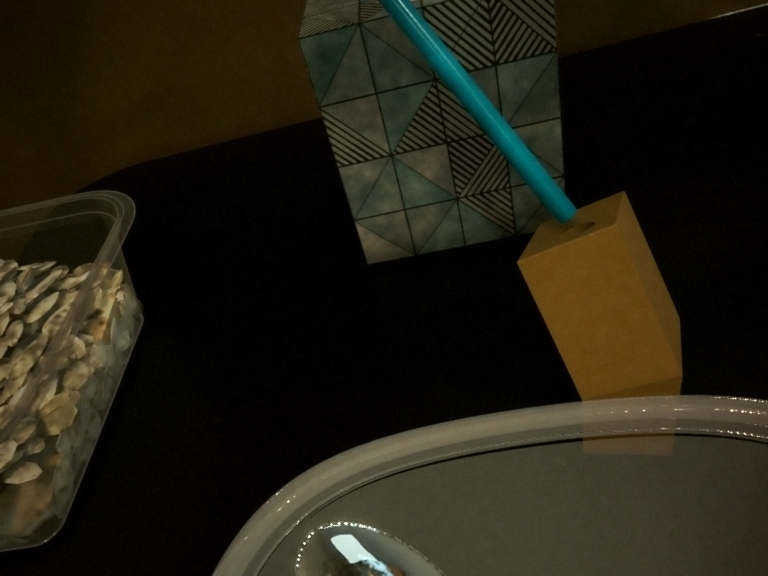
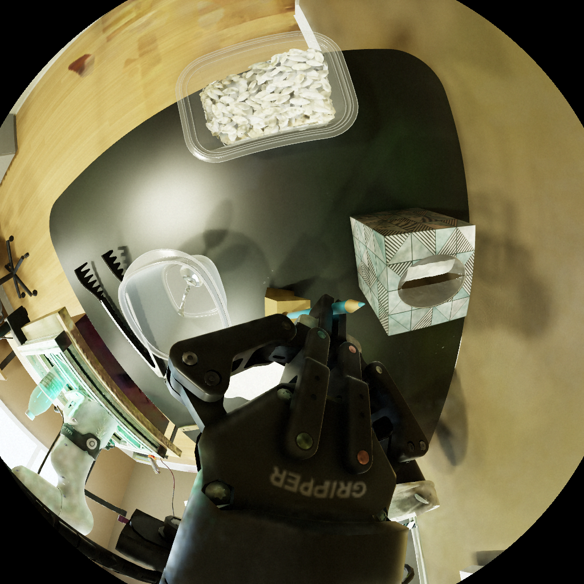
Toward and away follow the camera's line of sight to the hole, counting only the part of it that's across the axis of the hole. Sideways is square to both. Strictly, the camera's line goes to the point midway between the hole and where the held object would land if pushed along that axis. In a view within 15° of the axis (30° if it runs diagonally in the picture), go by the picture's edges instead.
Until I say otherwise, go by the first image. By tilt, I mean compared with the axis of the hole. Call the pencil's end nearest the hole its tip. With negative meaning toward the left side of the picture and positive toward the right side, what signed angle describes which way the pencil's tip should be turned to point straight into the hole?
-13°
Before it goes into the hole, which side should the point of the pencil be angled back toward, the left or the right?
It should be angled back toward the left.
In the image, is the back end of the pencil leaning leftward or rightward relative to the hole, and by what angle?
Leftward, 13°
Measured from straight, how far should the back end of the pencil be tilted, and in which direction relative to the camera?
6°, away from the camera
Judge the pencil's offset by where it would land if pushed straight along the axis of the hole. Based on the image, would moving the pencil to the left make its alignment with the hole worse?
Yes
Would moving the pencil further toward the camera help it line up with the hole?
Yes
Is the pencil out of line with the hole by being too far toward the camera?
No
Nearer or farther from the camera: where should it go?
nearer
